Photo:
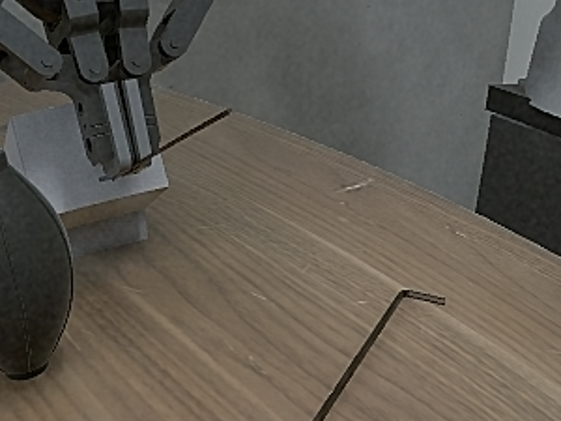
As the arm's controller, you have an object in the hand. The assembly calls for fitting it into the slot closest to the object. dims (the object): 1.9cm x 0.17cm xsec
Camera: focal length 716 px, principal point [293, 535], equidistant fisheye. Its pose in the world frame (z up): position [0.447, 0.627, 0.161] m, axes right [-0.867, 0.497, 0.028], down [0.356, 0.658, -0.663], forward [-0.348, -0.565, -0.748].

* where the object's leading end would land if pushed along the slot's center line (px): [125, 174]
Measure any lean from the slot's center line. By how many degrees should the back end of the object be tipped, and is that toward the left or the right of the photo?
6°, toward the left.
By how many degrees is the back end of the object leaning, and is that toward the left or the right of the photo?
6°, toward the right.
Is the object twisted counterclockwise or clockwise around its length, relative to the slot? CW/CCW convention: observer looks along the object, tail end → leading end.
counterclockwise
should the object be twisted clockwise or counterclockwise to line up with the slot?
clockwise
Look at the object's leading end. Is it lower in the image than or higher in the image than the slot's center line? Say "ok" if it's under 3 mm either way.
ok
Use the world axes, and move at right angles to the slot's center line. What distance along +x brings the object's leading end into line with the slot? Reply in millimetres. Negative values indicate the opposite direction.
2.7
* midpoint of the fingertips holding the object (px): [125, 154]
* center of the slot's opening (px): [119, 175]
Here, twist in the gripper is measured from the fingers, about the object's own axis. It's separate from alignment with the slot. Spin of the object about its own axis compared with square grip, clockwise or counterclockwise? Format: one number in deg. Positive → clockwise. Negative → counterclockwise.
-17
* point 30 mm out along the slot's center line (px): [134, 155]
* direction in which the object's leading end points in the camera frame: [-0.52, -0.26, 0.81]
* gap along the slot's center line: 5.9 mm
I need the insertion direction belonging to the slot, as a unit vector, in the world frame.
[0.00, -0.84, -0.54]
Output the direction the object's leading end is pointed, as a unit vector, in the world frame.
[0.07, -0.89, -0.45]
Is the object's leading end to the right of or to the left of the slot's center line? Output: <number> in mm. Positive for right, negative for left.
2.7
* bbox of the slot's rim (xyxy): [97, 168, 140, 182]
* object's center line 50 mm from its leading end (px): [169, 146]
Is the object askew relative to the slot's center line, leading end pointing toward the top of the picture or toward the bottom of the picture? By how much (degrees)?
up, 4°
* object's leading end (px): [127, 171]
